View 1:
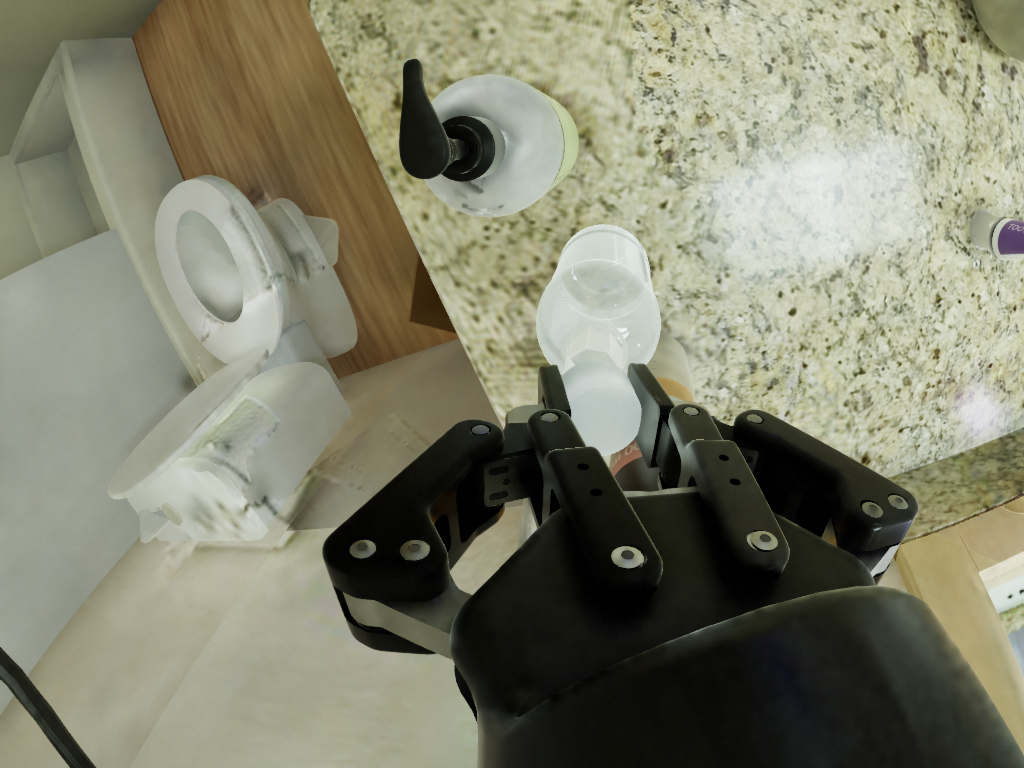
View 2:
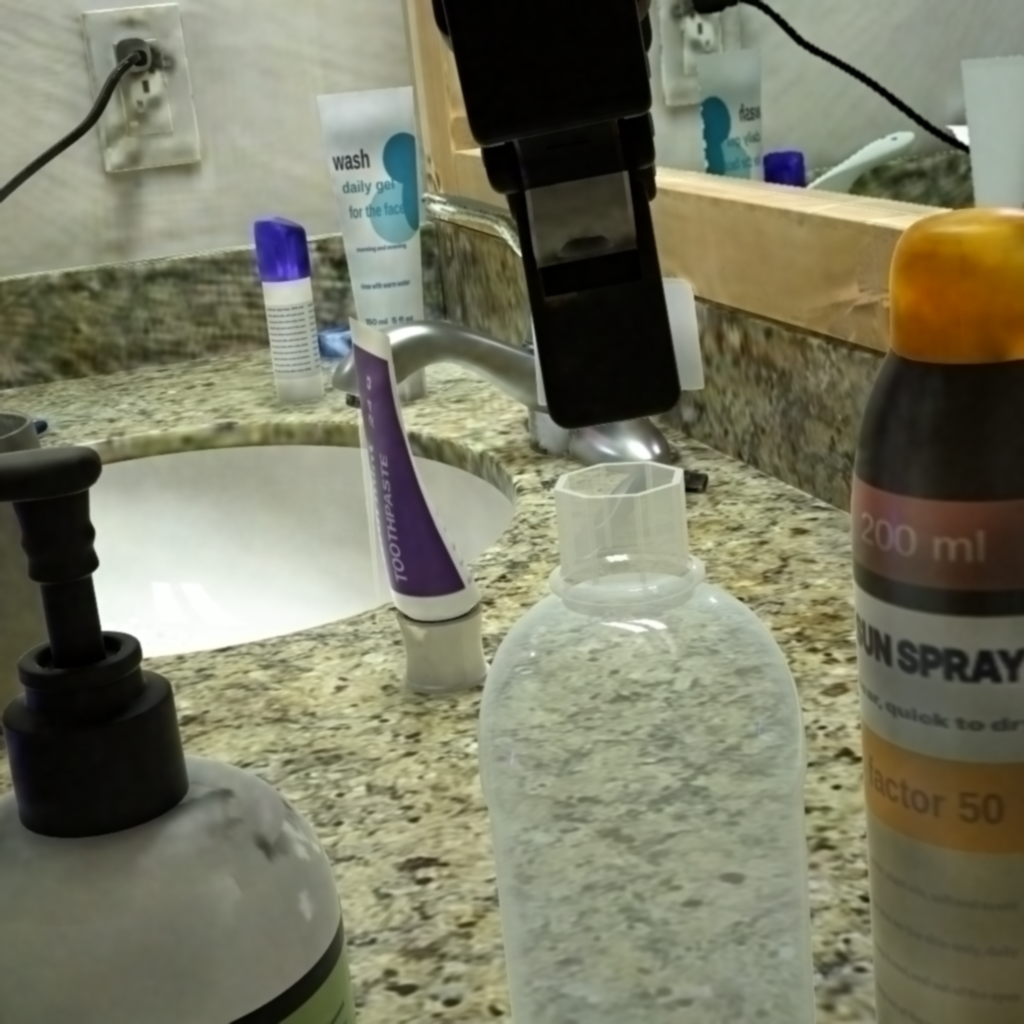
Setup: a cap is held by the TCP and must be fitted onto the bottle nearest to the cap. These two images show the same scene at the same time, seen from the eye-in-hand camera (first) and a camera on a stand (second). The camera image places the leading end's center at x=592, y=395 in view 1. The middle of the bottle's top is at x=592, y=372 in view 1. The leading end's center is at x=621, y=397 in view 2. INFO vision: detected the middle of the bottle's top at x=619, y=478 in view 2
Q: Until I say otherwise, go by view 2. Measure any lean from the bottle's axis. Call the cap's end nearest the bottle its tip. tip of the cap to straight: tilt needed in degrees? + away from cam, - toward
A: +14°
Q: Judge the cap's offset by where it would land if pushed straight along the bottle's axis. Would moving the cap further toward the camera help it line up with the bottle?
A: Yes
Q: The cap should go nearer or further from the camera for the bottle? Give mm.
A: Nearer, 0.9 mm.
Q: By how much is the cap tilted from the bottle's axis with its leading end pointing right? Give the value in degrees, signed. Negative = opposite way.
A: 1
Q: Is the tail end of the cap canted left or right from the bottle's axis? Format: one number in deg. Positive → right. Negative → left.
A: -1
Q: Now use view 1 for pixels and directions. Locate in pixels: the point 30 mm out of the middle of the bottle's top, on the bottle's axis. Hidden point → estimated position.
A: x=587, y=415
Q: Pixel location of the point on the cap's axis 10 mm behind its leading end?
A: x=597, y=410
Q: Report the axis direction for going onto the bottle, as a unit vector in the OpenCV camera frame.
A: [0.21, -0.49, 0.84]
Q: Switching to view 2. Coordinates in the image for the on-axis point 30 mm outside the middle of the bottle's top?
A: x=605, y=310
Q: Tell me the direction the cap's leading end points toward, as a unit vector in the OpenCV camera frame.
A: [0.10, 0.99, 0.04]
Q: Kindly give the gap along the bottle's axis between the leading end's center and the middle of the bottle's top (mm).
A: 14.5
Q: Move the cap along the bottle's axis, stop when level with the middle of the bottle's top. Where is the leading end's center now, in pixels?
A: x=627, y=476
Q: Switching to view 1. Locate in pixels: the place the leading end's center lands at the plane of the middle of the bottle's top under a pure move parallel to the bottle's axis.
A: x=594, y=376
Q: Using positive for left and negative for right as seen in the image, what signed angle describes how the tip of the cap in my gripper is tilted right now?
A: 14°
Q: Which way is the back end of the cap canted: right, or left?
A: It's canted right.
